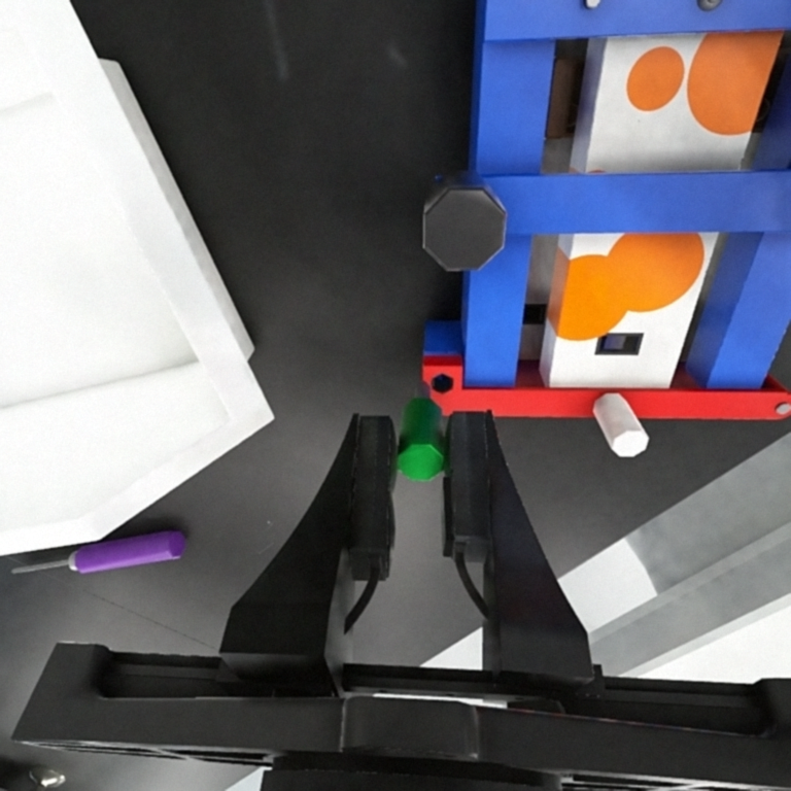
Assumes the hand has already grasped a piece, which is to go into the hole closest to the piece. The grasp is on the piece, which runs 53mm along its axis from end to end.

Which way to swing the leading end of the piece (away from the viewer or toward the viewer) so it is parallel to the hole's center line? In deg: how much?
4° toward
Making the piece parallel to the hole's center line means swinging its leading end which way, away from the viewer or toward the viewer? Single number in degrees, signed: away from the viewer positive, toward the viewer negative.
-4
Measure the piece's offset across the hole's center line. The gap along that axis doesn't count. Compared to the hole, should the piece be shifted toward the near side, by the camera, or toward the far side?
Toward the far side, 3.7 mm.
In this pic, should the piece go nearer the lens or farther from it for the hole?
Farther
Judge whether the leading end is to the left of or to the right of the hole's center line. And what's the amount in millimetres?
7.6 mm left
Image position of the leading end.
(423, 383)
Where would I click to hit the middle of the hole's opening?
(442, 383)
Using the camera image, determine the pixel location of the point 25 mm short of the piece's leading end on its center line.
(422, 415)
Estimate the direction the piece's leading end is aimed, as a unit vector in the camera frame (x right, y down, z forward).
[0.07, -0.48, 0.88]
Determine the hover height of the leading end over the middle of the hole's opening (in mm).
6.5
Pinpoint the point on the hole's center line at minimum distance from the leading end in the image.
(442, 391)
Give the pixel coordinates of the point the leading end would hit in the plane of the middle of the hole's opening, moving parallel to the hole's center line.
(423, 375)
